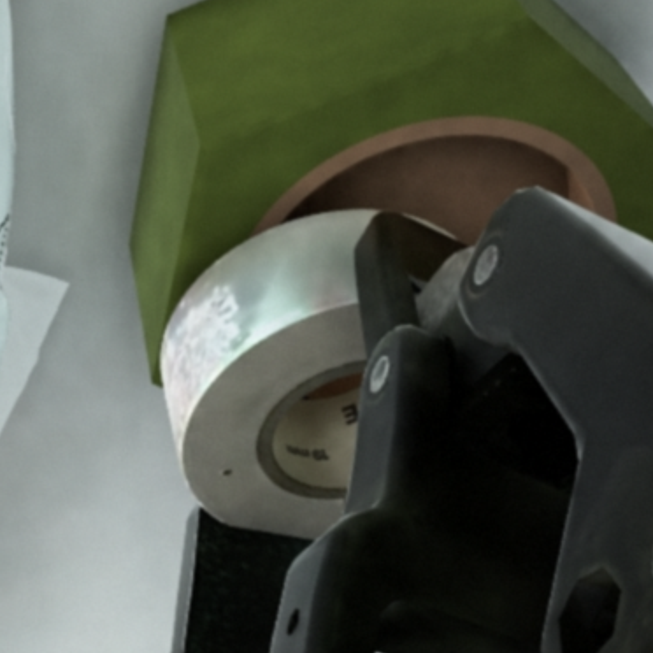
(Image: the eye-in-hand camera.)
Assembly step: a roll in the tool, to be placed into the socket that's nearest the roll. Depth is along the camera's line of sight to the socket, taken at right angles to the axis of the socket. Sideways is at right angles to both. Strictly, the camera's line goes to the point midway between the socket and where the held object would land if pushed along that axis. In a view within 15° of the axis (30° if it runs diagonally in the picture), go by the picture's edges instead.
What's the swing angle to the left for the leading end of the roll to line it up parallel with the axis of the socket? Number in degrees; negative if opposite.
-1
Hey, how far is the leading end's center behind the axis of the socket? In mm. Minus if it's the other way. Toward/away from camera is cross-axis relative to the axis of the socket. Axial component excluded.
3
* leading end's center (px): [325, 343]
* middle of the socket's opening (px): [422, 287]
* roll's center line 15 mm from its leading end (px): [348, 409]
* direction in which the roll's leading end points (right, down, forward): [-0.17, -0.69, 0.70]
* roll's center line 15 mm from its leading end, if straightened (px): [347, 410]
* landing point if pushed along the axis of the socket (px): [323, 338]
